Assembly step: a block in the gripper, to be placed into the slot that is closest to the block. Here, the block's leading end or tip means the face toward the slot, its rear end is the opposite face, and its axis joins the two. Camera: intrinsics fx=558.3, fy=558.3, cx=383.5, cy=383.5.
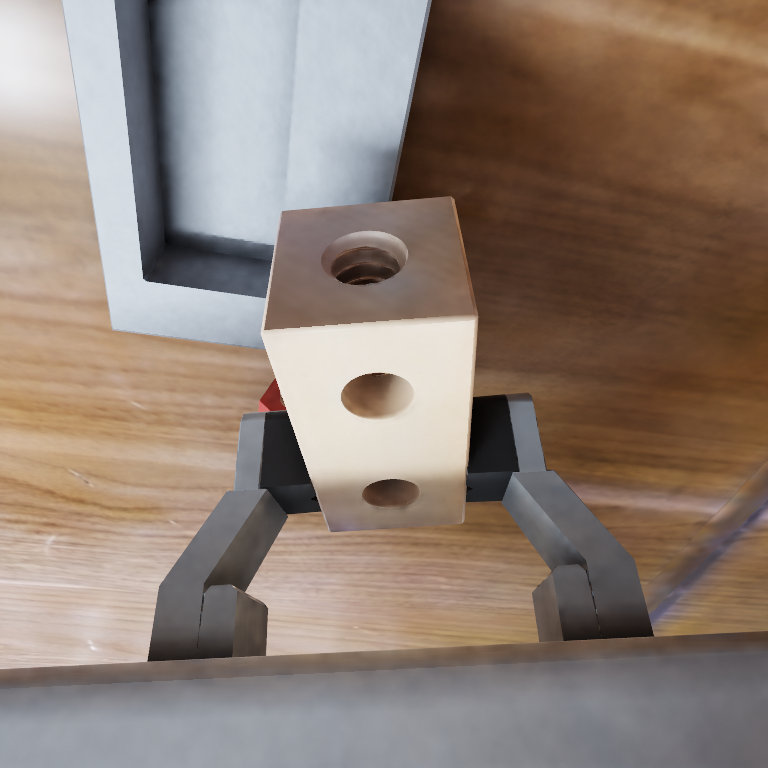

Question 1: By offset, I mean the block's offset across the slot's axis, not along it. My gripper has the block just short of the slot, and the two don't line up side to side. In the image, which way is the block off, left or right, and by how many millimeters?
Right, 40.1 mm
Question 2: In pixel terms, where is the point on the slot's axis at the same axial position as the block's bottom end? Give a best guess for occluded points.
(189, 187)
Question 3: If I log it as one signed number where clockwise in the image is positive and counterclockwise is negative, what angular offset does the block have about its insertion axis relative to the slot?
-15.3°
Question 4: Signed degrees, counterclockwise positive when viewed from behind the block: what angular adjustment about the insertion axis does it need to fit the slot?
-15.3
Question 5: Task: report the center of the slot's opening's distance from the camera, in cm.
12.3 cm
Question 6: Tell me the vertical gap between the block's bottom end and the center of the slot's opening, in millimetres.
16.5
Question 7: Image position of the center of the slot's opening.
(209, 155)
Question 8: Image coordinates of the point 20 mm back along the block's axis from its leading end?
(383, 406)
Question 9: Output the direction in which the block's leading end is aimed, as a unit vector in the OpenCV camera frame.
[-0.03, -0.76, 0.65]
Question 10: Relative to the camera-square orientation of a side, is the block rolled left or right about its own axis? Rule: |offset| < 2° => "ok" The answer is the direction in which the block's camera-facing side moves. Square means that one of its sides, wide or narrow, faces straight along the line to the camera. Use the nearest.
left
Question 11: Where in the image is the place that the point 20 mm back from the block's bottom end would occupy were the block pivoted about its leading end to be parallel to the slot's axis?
(383, 394)
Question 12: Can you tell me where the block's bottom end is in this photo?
(380, 331)
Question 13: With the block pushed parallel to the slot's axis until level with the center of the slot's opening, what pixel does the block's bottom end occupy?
(379, 290)
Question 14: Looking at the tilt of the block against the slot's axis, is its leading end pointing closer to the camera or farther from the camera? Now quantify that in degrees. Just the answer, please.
8.7° closer
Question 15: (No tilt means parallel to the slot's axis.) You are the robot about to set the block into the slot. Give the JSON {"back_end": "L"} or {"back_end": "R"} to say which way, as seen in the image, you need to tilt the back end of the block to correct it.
{"back_end": "L"}
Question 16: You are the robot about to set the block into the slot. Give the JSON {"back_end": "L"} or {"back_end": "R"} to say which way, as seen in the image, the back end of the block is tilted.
{"back_end": "R"}
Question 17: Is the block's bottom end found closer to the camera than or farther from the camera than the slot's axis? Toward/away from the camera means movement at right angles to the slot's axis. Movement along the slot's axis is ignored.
farther
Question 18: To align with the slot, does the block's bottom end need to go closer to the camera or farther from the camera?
closer
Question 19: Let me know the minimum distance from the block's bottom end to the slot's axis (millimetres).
45.1
